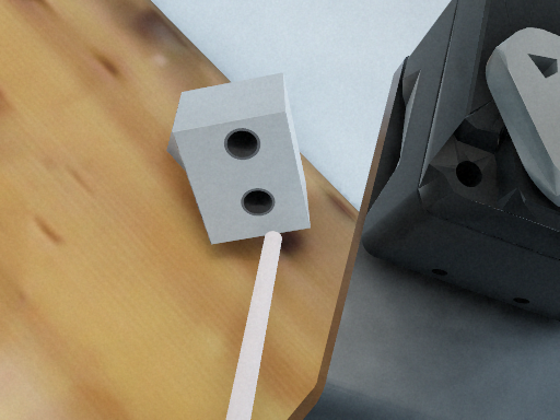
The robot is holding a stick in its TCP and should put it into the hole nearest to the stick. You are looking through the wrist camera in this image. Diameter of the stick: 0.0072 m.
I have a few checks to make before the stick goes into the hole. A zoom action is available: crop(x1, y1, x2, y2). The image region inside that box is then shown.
crop(210, 140, 360, 290)
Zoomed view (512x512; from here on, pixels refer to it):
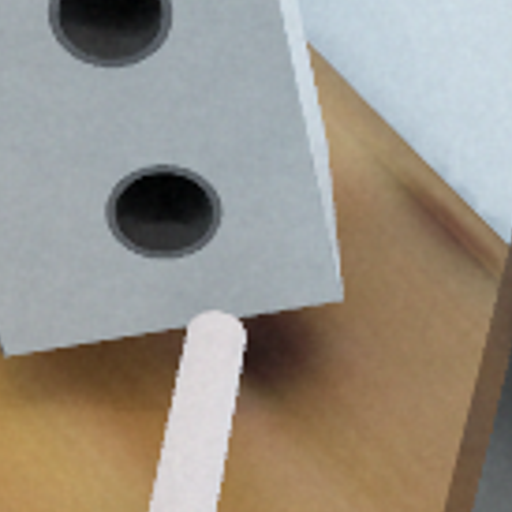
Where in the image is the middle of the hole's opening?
(163, 213)
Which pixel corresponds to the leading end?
(217, 332)
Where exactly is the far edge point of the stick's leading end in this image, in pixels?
(216, 355)
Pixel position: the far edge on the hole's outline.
(164, 252)
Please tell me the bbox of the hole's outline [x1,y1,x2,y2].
[115, 172, 212, 252]
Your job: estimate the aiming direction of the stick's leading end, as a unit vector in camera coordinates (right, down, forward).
[0.11, -0.58, 0.81]
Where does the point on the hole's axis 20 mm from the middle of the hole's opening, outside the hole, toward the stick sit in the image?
(162, 305)
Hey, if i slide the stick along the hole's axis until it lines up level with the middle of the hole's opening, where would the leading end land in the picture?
(214, 202)
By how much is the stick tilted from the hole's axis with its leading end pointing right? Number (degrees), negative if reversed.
+8
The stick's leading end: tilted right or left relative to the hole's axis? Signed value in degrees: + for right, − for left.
+8
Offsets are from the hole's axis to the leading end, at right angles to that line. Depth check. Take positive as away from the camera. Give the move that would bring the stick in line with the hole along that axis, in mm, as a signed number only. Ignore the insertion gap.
+2
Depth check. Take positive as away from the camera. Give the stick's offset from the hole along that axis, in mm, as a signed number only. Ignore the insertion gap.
-2
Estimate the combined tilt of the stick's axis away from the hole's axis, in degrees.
8°
